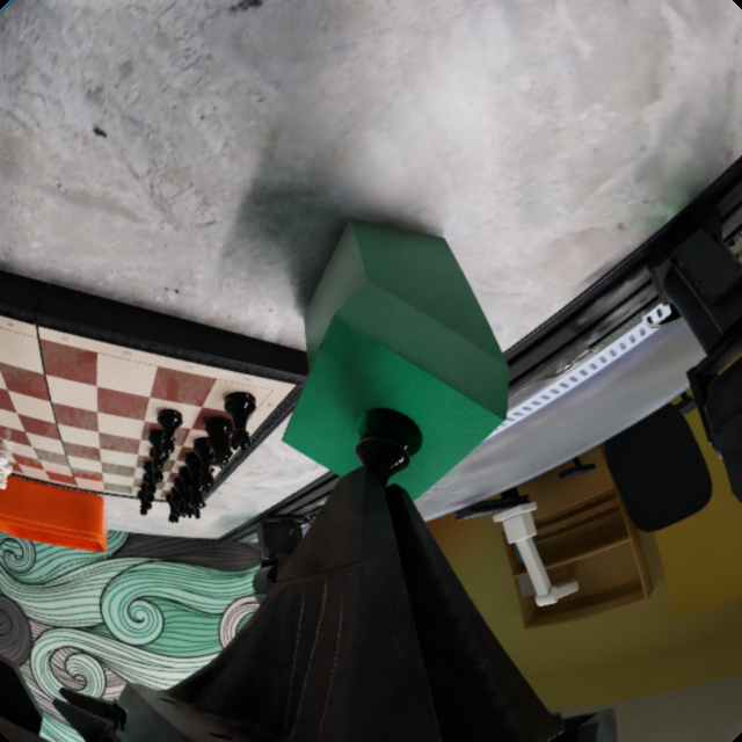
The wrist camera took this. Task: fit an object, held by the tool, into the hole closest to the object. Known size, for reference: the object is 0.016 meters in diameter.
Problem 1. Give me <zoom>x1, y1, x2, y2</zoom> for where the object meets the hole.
<zoom>320, 370, 450, 500</zoom>
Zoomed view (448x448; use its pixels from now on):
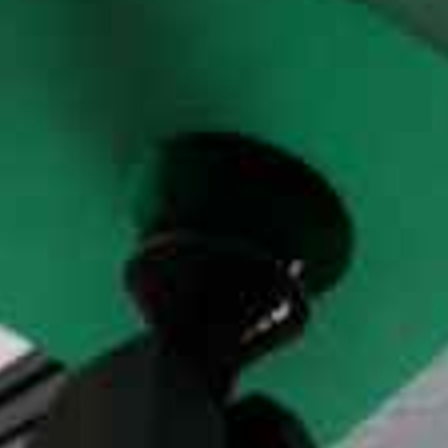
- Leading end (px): (226, 253)
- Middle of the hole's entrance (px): (239, 223)
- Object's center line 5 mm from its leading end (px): (212, 306)
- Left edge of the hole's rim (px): (131, 176)
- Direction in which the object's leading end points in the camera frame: [0.26, -0.76, 0.60]
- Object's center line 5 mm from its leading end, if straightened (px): (208, 296)
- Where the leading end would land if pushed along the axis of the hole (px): (238, 226)
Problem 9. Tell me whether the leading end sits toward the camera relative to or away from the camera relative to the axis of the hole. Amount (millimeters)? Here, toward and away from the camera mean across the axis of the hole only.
0 mm
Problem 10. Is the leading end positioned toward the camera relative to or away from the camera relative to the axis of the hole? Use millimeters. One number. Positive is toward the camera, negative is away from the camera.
0
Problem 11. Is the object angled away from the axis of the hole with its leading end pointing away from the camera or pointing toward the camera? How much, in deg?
Toward, 15°
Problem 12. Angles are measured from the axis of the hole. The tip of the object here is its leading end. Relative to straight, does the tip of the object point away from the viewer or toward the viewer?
toward
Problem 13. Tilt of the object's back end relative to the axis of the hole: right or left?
Right
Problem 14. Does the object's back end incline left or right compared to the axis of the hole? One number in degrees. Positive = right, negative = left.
7
